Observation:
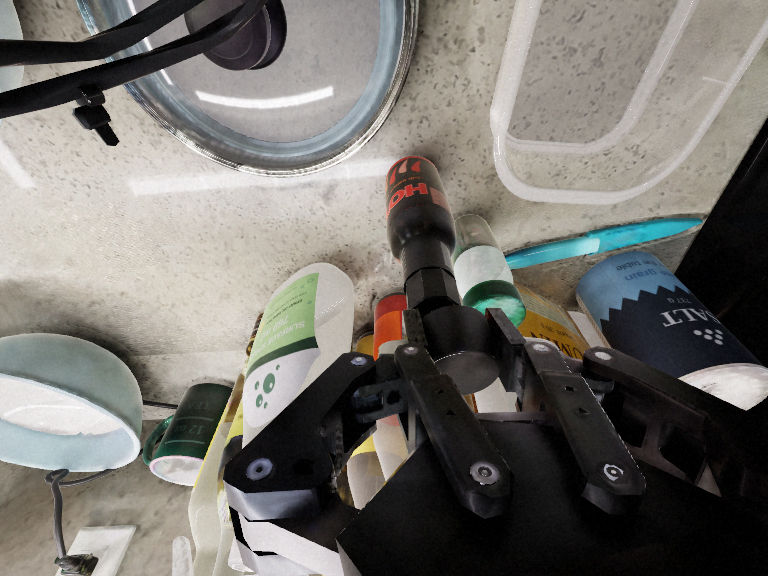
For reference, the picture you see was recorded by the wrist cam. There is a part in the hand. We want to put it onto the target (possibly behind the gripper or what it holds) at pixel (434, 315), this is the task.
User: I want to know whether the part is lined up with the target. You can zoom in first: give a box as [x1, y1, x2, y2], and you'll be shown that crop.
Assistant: [370, 260, 510, 400]
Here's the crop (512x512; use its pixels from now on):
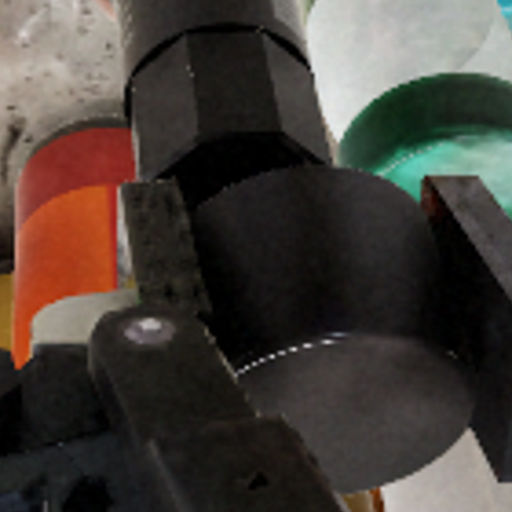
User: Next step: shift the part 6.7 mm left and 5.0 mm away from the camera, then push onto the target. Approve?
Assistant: Yes. It's already straight, so go ahead.
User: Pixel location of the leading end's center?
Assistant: (296, 258)
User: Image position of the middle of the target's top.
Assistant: (235, 202)
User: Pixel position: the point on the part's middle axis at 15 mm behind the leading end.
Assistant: (316, 350)
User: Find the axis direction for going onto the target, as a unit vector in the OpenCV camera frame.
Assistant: [-0.01, -0.66, 0.75]
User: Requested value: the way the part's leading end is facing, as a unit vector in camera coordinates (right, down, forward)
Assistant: [-0.02, -0.66, 0.76]
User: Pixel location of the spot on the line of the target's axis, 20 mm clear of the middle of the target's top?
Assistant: (253, 311)
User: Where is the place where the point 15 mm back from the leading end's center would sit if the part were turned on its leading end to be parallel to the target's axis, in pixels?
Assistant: (315, 351)
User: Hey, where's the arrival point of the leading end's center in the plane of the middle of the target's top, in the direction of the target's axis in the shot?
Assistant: (278, 169)
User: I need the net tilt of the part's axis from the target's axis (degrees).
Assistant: 1
